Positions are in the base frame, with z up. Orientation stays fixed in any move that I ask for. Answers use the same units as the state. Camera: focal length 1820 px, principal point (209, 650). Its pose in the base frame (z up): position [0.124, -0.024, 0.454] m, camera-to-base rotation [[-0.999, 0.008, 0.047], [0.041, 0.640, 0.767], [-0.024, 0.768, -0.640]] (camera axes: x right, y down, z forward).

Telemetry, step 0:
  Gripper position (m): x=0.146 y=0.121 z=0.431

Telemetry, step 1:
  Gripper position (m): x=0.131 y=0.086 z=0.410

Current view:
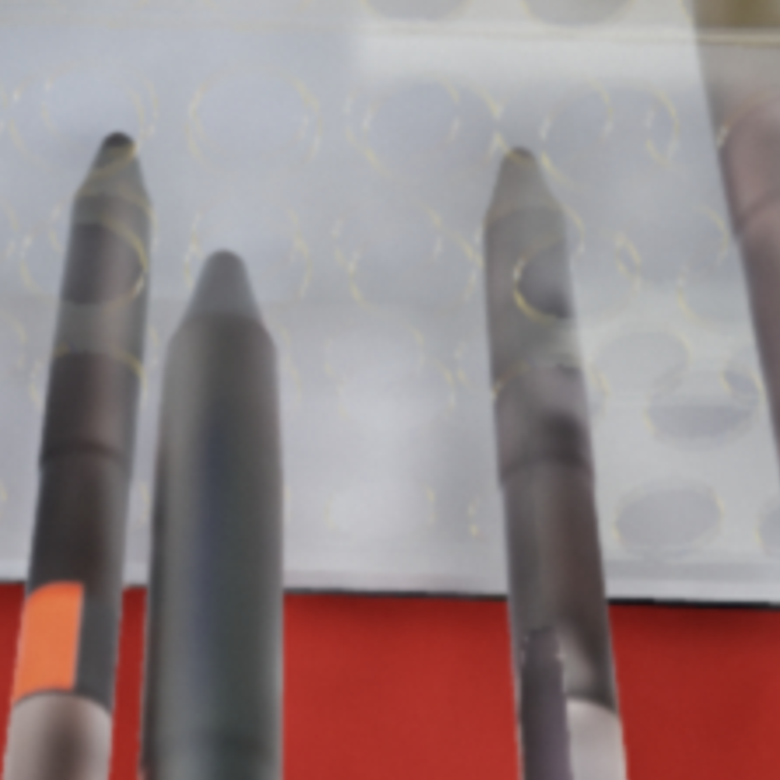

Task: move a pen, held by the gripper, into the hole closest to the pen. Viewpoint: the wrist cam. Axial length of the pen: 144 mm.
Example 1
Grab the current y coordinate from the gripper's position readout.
0.086
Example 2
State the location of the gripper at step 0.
x=0.146 y=0.121 z=0.431
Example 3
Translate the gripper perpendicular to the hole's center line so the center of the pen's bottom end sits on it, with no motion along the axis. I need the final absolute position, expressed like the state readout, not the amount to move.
x=0.128 y=0.084 z=0.410
